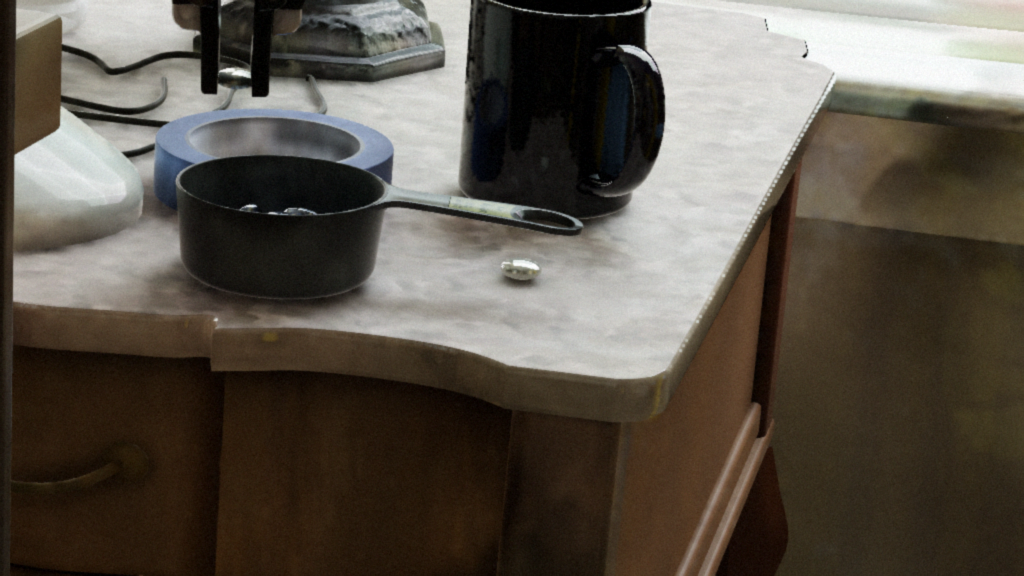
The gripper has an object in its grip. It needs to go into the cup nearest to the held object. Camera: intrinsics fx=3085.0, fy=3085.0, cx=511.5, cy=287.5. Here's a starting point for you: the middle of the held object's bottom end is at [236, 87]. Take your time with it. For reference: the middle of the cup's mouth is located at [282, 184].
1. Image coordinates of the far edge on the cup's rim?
[283, 155]
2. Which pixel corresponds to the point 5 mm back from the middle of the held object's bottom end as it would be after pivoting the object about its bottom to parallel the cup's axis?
[236, 75]
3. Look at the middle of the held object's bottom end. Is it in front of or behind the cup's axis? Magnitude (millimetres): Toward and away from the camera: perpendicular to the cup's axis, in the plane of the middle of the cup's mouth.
behind, 9.1 mm
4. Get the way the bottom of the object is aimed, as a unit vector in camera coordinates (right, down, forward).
[-0.07, 0.95, 0.32]
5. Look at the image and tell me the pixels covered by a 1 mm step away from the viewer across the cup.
0.7
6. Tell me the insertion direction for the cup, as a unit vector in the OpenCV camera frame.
[-0.08, 0.95, 0.32]
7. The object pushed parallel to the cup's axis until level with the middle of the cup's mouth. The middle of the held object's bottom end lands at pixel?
[231, 175]
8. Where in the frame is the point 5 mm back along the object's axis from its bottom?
[236, 75]
